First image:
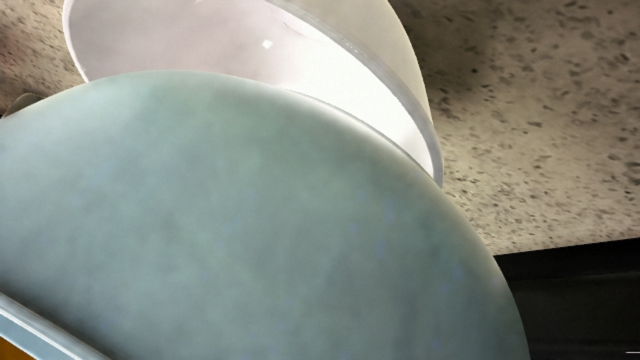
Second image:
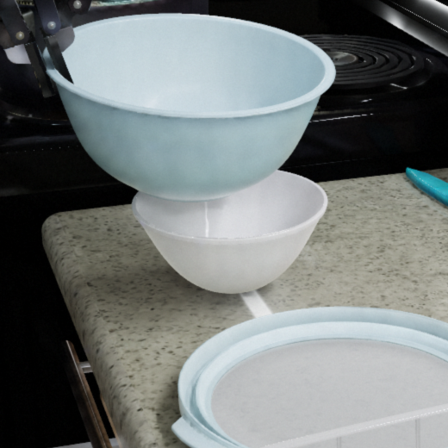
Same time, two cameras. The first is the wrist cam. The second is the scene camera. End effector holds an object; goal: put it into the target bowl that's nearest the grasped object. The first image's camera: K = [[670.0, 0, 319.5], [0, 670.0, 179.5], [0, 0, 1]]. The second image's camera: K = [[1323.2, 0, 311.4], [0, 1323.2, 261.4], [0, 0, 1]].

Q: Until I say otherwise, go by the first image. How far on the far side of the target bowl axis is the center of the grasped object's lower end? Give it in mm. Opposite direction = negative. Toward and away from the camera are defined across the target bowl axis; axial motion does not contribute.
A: -13
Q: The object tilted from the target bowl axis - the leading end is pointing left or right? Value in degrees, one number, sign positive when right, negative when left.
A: 6.5
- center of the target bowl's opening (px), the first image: (247, 121)
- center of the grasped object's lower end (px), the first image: (329, 182)
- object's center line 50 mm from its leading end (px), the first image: (240, 327)
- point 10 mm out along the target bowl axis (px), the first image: (233, 146)
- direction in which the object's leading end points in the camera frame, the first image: [0.48, -0.77, 0.42]
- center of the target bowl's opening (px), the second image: (229, 202)
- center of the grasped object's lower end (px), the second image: (186, 176)
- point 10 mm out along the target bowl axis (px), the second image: (229, 187)
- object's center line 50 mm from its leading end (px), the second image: (188, 105)
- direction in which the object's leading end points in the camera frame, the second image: [-0.08, 0.88, 0.47]
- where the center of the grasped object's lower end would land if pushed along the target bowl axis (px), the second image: (186, 193)
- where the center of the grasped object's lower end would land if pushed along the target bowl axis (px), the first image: (345, 148)
